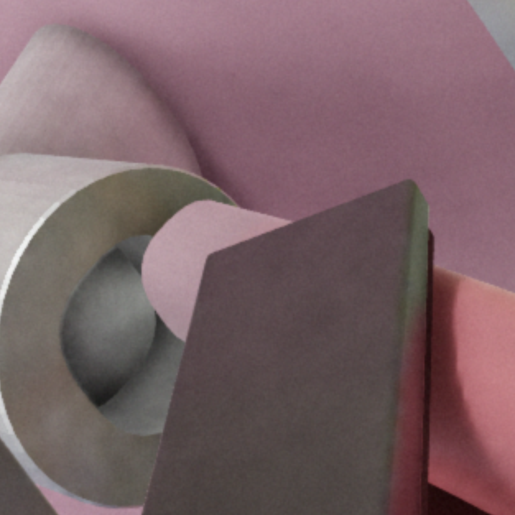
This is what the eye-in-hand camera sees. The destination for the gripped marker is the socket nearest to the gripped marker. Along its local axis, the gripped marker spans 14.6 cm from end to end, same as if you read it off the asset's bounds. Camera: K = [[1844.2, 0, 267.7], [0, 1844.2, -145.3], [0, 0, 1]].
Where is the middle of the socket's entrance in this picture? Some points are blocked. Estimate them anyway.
[145, 334]
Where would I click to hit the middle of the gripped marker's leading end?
[197, 270]
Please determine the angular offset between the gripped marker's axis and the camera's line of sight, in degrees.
33.8°
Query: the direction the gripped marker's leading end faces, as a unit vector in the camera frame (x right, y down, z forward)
[-0.55, -0.03, 0.84]
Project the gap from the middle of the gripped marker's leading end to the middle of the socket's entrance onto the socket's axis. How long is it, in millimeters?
13.6 mm
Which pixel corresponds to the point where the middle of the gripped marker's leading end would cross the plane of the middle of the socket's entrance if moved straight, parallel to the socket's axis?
[135, 259]
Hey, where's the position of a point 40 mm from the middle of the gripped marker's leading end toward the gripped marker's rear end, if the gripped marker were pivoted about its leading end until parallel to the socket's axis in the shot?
[425, 309]
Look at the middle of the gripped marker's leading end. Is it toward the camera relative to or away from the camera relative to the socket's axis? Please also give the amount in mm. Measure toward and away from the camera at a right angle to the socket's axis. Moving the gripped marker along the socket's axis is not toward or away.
Toward, 3.5 mm
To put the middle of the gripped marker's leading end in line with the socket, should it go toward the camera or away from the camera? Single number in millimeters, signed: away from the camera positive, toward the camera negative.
+3.5
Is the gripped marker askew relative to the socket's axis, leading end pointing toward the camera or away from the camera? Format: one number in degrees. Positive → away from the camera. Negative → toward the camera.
0.0
